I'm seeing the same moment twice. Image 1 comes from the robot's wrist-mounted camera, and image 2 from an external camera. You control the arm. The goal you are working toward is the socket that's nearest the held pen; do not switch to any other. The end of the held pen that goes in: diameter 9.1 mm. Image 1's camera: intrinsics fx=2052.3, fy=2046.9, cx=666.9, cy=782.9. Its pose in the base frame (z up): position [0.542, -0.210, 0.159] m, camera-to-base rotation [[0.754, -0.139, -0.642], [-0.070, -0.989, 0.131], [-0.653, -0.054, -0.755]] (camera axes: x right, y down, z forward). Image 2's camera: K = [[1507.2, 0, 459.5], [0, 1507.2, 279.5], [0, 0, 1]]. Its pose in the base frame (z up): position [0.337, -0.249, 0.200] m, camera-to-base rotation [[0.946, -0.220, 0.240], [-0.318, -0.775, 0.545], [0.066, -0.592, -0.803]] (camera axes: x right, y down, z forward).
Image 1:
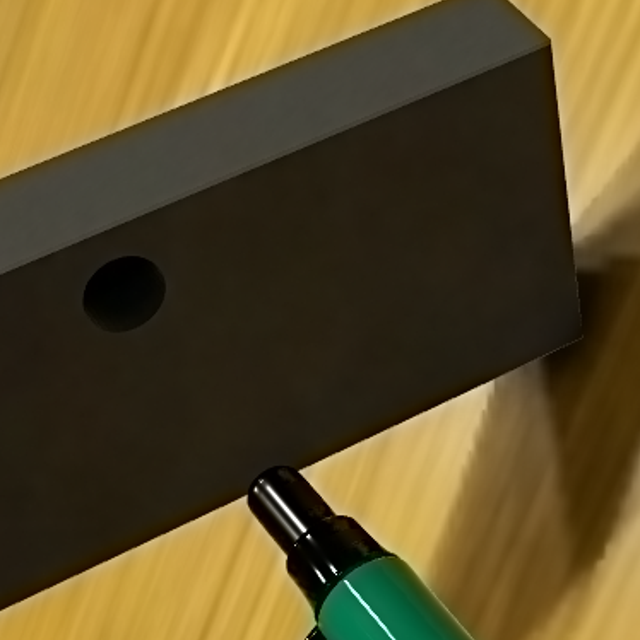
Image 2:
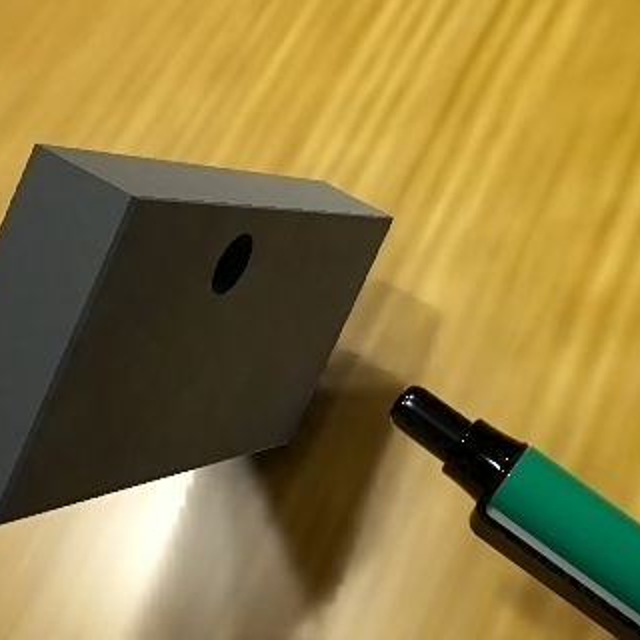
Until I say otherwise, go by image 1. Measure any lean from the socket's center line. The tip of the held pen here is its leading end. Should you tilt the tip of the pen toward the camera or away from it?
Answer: away

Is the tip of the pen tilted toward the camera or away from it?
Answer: toward

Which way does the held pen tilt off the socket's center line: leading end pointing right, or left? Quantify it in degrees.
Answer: 3° left

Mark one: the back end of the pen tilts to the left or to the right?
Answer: right

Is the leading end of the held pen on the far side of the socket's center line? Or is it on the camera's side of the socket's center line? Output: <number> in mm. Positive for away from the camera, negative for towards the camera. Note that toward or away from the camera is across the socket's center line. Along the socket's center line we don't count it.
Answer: 6.1
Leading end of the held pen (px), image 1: [267, 482]
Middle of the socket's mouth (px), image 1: [124, 294]
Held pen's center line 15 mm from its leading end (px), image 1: [346, 576]
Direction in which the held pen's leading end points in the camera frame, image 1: [-0.62, -0.70, 0.36]
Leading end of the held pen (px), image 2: [398, 399]
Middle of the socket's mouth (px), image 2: [232, 264]
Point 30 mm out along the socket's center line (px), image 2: [414, 362]
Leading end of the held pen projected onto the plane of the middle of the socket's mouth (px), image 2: [221, 301]
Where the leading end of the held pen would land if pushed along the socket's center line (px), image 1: [150, 329]

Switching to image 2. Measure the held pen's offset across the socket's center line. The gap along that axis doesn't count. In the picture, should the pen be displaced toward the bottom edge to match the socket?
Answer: No

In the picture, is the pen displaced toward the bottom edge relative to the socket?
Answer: Yes

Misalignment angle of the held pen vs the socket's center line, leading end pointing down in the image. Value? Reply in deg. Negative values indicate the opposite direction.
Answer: -7
